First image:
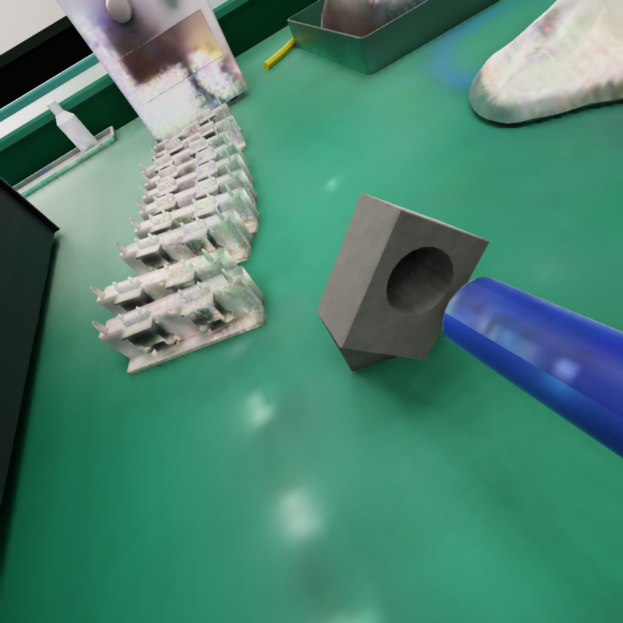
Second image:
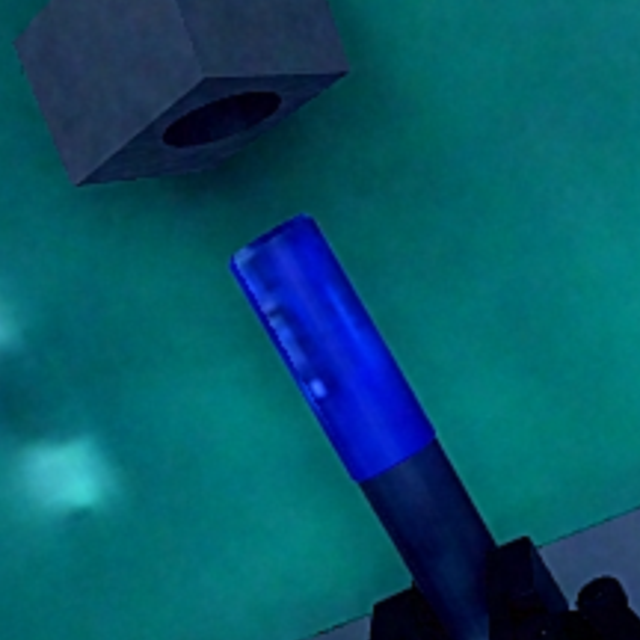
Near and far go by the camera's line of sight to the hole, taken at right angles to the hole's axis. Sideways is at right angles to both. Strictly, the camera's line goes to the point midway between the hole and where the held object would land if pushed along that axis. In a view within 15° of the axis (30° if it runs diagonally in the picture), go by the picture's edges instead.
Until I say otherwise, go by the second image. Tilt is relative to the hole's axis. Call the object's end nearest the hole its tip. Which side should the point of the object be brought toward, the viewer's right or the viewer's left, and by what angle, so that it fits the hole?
The viewer's right, 10°
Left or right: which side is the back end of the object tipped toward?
Right
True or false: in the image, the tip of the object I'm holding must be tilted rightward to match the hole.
True
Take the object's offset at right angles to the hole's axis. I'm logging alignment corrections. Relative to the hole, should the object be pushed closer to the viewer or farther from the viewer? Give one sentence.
It should be pushed farther from the viewer.
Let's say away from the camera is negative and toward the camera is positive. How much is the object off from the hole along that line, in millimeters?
+2.0 mm
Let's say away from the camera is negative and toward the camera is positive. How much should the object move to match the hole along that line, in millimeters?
-2.0 mm
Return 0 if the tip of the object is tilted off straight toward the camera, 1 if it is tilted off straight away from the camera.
0
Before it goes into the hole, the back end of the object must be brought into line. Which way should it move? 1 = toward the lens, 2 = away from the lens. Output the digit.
1
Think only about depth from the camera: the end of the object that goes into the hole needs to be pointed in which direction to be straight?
Away from the camera
